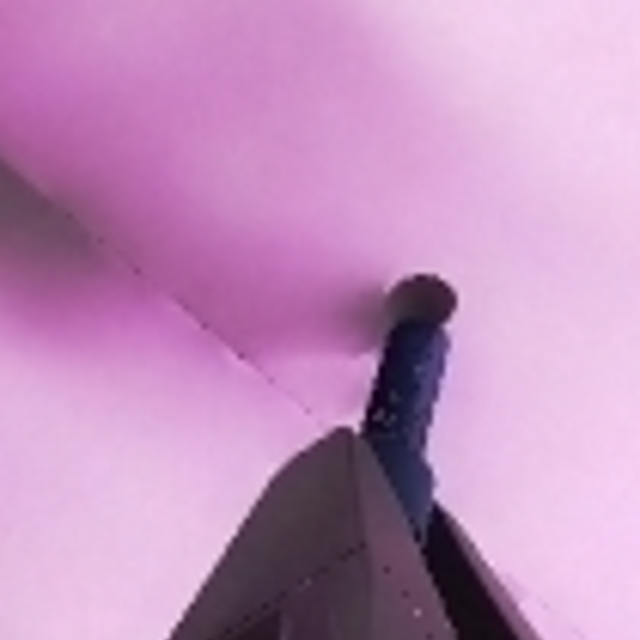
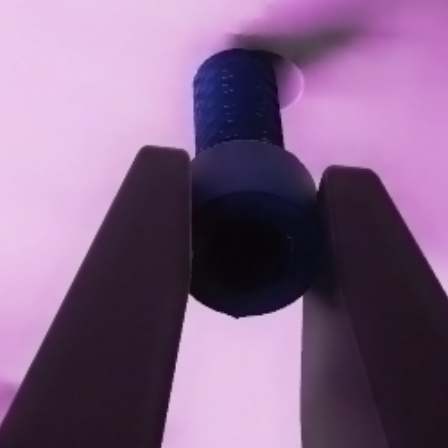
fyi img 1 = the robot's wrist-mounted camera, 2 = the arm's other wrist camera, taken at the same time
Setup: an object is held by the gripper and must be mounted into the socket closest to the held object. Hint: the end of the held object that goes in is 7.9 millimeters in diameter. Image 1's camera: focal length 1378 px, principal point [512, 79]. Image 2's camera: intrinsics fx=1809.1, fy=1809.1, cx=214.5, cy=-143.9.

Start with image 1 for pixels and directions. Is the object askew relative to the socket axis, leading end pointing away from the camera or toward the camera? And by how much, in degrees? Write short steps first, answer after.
Leading end at [419, 338]
10 mm back along its center line: [402, 402]
If it were straight, that would be at [422, 392]
The difference has a component of 10.7 px away from the camera
At about 6.39 px/mm, that's 10.7 / 6.39 = 1.7 mm
Its back end leans asin(1.7 / 10) = 10° that way, so its leading end points toward the camera
Answer: Toward, 10°
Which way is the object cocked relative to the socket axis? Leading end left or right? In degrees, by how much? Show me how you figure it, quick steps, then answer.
Leading end at [419, 338]
10 mm back along its center line: [402, 402]
If it were straight, that would be at [422, 392]
The difference has a component of 20.6 px left
At about 8.37 px/mm, that's 20.6 / 8.37 = 2.5 mm
Its back end leans asin(2.5 / 10) = 14° that way, so its leading end points right
Answer: Right, 14°
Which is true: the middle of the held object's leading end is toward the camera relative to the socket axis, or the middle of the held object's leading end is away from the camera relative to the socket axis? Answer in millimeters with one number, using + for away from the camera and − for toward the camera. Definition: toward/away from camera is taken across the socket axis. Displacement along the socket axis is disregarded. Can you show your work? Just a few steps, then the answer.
Image 1: leading end at [419, 338], socket at [421, 304]
Image 2: leading end at [234, 82], socket at [256, 83]
Let g be the gap along the axis, d the offset away from image 1's camera, and s the offset to the right in image 1
s ≈ -0.5 mm
In image 1 it looks 4.3 mm out along the axis: 0.61 g + 0.79 d = 4.3
In image 2 it looks -0.1 mm out along the axis: 0.73 g - 0.49 d + 0.48 s = -0.1
Solving: g = 2.5 mm, d = 3.5 mm
Answer: +3.5
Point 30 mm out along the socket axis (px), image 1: [431, 477]
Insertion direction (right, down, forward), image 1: [-0.10, -0.48, 0.87]
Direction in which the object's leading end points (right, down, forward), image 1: [0.15, -0.62, 0.77]
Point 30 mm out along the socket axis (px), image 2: [251, 346]
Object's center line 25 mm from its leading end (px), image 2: [246, 235]
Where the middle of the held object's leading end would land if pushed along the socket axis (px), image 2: [235, 62]
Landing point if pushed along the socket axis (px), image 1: [418, 325]
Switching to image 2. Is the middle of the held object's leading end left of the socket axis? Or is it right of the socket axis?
Left
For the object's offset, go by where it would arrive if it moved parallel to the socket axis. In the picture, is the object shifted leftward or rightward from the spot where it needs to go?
It's shifted leftward.
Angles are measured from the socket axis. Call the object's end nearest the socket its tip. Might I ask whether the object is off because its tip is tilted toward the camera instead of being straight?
No
